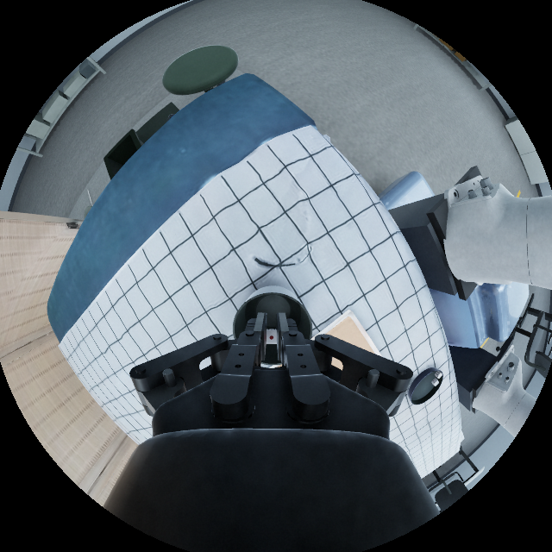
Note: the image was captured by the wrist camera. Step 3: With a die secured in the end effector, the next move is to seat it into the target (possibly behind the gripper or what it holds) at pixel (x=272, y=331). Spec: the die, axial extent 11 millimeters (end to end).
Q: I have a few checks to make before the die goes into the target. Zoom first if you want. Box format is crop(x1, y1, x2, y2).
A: crop(200, 270, 360, 430)
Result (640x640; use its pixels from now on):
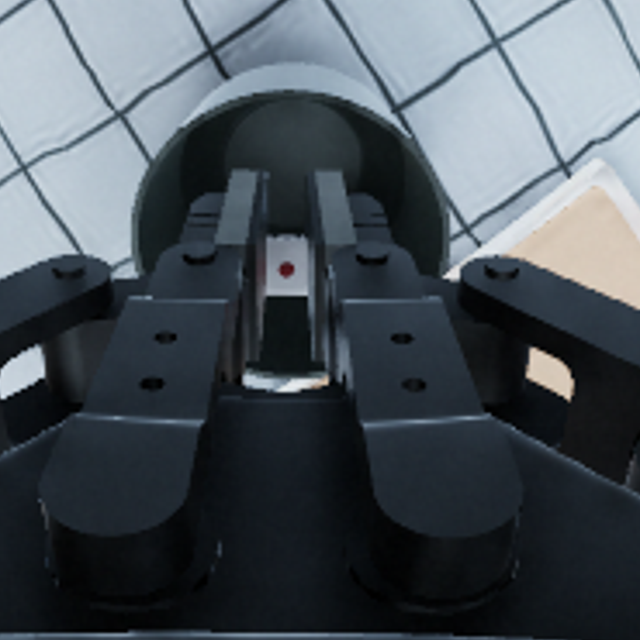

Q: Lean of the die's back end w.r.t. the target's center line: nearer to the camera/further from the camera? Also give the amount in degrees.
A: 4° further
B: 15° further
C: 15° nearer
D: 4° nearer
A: C

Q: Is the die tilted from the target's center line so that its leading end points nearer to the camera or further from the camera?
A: Further

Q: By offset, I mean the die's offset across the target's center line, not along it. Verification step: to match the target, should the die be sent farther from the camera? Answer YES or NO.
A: YES

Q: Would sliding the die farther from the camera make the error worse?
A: No
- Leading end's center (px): [287, 260]
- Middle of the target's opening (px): [290, 246]
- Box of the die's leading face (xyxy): [260, 234, 313, 285]
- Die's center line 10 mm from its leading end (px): [286, 268]
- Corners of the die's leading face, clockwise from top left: [260, 235], [313, 234], [313, 285], [261, 285]
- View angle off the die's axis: 9°
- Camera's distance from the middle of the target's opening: 18.8 cm
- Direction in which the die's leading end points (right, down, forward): [-0.01, 0.13, 0.99]
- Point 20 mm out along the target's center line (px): [288, 283]
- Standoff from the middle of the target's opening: 17.6 mm
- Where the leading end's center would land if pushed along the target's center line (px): [288, 229]
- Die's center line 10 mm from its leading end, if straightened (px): [286, 281]
